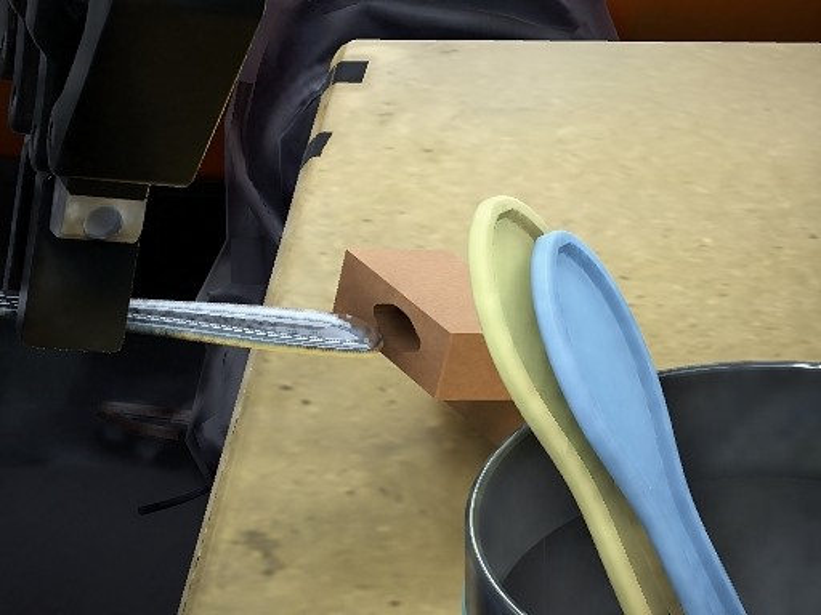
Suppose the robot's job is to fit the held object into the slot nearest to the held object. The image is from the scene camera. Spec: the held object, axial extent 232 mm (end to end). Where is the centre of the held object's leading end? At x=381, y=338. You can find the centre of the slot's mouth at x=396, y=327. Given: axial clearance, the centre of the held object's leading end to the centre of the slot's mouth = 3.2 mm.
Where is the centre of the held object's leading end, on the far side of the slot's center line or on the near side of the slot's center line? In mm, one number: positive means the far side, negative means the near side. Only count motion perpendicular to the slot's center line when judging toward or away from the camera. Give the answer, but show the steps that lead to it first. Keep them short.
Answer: Leading end at x=381, y=338, slot at x=396, y=327
Gap along the axis ≈ 3.2 mm
Pushed straight in, it lands at x=393, y=338
Its miss has a component of 2.9 px to the far side
Scale that way ≈ 2.35 px/mm
Offset = 2.9 / 2.35 = 1.2 mm
Answer: 1.2
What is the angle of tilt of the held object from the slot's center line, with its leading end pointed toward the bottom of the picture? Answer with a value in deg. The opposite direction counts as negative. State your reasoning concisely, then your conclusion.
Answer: Leading end at x=381, y=338
30 mm back along its center line: x=250, y=326
If it were straight, that would be at x=260, y=337
The difference has a component of 10.8 px toward the top of the picture
At about 4.65 px/mm, that's 10.8 / 4.65 = 2.3 mm
Its rear end leans asin(2.3 / 30) = 4° that way, so its leading end points toward the bottom of the picture
Answer: 4
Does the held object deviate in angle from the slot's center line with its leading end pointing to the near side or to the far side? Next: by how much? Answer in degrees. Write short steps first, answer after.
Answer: If it were straight, the held object would be seen about 59° from end-on
It's seen about 71° from end-on
Its rear end leans 71 - 59 = 12° to the far side, so its leading end points to the near side
Answer: Near side, 12°
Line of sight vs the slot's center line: 59°
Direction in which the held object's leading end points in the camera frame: [0.94, 0.09, 0.34]
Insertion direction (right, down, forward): [0.85, 0.01, 0.52]
